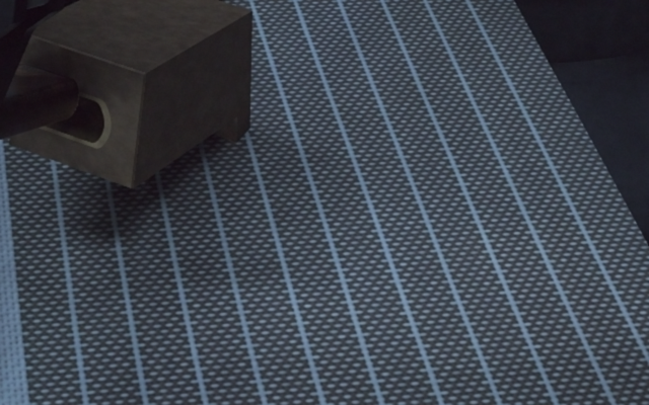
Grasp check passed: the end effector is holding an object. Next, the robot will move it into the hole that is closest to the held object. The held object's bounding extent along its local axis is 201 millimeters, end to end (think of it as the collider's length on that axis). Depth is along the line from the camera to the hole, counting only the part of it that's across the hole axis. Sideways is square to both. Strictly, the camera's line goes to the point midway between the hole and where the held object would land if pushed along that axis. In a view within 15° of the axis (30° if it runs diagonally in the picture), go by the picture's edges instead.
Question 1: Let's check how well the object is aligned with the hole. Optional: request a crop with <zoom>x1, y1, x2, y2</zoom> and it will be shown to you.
<zoom>0, 0, 180, 180</zoom>
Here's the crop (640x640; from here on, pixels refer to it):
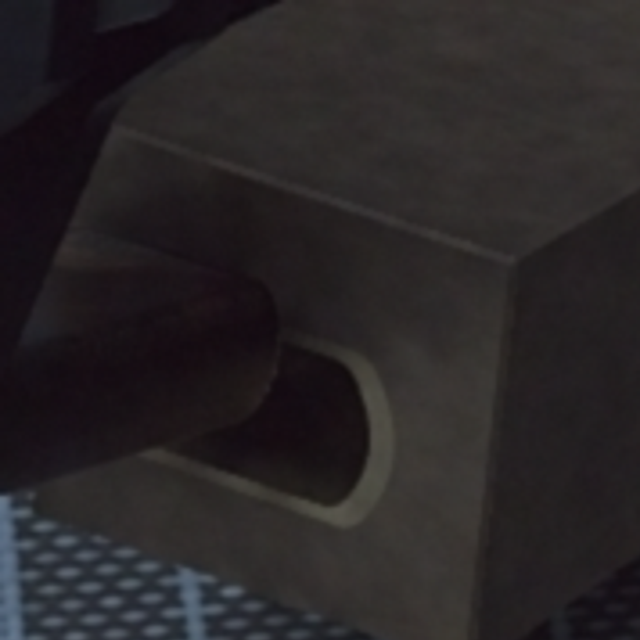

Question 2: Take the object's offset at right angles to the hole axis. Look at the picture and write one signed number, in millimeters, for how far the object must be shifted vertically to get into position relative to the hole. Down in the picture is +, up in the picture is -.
+7 mm

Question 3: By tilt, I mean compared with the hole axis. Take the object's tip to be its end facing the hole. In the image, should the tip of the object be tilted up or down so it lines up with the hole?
up

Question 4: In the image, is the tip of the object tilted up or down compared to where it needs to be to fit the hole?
down

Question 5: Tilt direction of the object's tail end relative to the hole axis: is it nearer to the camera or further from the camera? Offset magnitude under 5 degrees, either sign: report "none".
Nearer

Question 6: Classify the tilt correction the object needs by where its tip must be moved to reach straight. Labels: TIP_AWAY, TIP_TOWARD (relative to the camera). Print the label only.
TIP_TOWARD

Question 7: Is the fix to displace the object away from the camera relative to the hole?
No

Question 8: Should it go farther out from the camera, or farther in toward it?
Farther in toward the camera, 1 mm.
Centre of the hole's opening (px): (245,403)
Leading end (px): (170,318)
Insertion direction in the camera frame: [0.41, -0.36, 0.84]
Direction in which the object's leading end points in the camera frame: [0.30, -0.20, 0.93]

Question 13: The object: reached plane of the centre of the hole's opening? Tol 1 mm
Yes
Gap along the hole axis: 0.001 m
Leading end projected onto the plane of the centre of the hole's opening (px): (177,315)
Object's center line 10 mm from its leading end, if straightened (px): (83,366)
